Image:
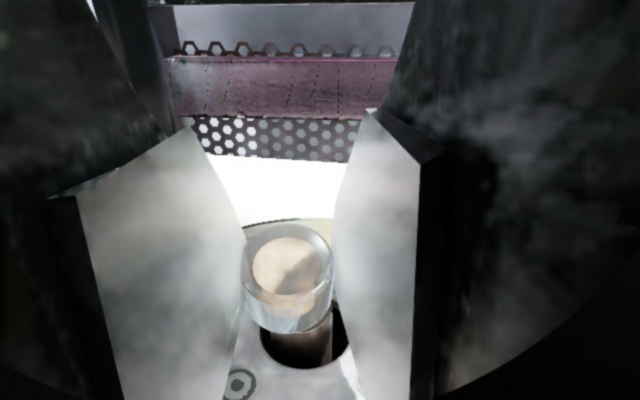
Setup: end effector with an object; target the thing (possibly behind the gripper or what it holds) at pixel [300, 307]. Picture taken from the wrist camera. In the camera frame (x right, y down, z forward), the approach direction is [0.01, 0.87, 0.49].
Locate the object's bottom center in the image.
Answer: [288, 292]

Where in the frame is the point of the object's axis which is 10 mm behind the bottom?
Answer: [287, 273]

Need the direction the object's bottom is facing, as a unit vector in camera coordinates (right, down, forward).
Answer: [-0.03, 0.68, 0.73]

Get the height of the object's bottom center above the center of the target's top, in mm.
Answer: 4

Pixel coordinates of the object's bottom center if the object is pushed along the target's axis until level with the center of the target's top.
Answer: [289, 303]

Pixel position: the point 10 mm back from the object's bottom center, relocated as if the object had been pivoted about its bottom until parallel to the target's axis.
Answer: [286, 264]

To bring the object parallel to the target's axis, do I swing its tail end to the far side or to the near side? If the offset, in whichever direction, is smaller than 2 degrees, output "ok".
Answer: Far side

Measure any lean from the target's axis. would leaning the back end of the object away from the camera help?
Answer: yes

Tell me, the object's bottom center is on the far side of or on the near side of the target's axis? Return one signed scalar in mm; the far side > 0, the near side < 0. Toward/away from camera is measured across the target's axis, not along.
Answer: 2

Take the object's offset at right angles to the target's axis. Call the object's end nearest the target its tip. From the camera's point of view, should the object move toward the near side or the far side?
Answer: Toward the near side.

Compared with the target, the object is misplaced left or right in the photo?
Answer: Left

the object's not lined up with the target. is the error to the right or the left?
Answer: to the left
